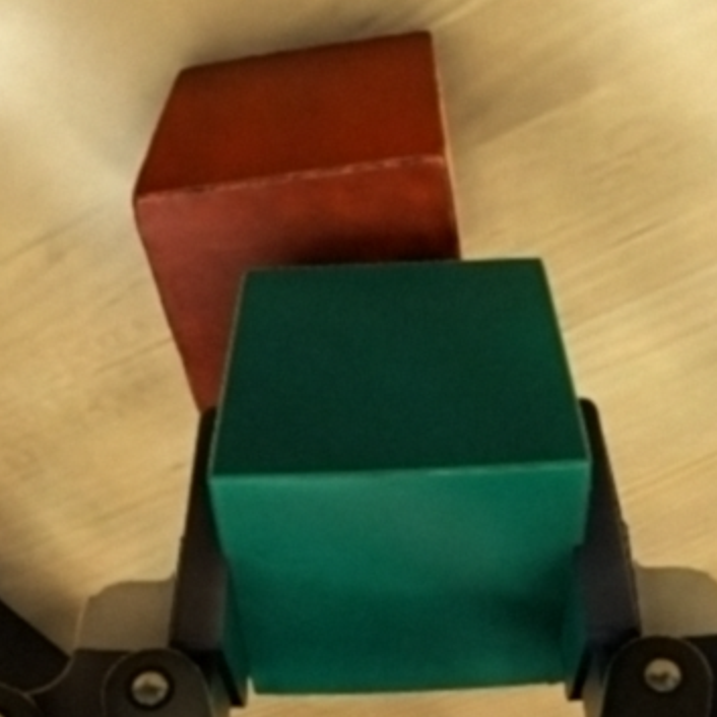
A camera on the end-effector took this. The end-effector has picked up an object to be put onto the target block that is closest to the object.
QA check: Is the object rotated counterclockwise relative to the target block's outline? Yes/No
No
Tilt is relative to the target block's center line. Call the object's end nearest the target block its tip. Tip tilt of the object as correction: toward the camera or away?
As correction, the tip should be tilted 2° toward the camera.
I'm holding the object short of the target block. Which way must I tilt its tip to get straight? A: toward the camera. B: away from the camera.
A
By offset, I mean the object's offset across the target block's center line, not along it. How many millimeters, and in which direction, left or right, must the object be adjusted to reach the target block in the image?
14.3 mm, left
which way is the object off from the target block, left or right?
right
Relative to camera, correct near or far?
Near
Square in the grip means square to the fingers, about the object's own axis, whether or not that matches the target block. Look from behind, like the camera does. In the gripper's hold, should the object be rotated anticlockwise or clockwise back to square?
It should be rotated clockwise by 2 degrees.
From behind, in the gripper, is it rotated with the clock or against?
against
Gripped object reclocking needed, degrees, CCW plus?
-2°
